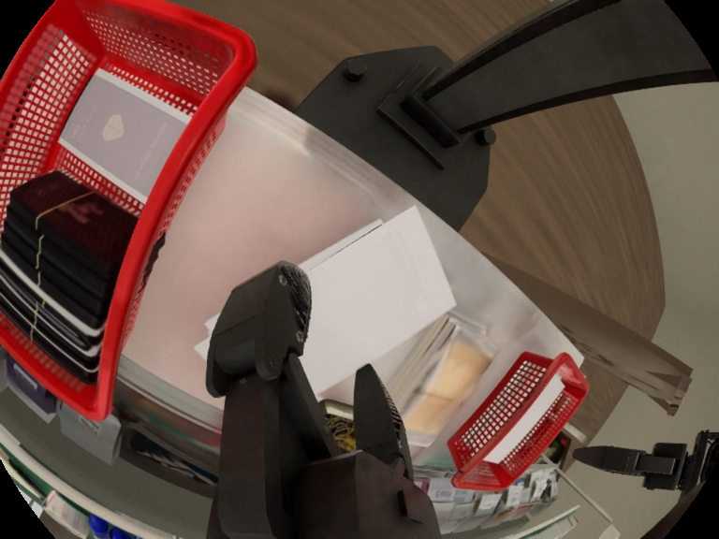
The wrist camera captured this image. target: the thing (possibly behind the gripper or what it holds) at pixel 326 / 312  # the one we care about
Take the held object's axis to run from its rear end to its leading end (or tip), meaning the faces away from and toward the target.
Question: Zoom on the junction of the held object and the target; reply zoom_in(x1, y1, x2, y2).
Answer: zoom_in(150, 90, 550, 490)
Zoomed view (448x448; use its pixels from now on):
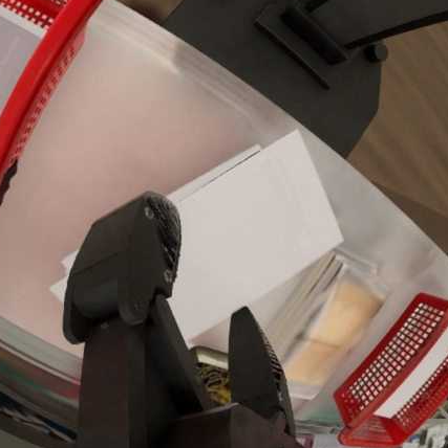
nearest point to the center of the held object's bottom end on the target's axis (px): (206, 273)
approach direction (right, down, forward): [-0.25, -0.22, 0.94]
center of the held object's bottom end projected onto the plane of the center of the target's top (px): (196, 243)
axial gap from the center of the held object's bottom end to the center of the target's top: 41.0 mm
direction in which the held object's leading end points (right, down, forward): [-0.28, -0.33, 0.90]
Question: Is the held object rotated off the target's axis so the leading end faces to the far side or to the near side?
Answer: near side
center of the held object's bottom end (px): (205, 266)
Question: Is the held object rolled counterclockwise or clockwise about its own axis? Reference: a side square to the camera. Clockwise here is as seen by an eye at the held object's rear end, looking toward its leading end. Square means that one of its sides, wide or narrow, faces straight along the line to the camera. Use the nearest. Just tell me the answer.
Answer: counterclockwise
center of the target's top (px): (197, 249)
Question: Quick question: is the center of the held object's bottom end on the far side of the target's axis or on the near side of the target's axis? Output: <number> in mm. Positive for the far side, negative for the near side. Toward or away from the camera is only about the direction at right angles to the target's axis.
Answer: -4.9
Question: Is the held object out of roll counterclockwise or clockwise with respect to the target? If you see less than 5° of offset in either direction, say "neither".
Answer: neither
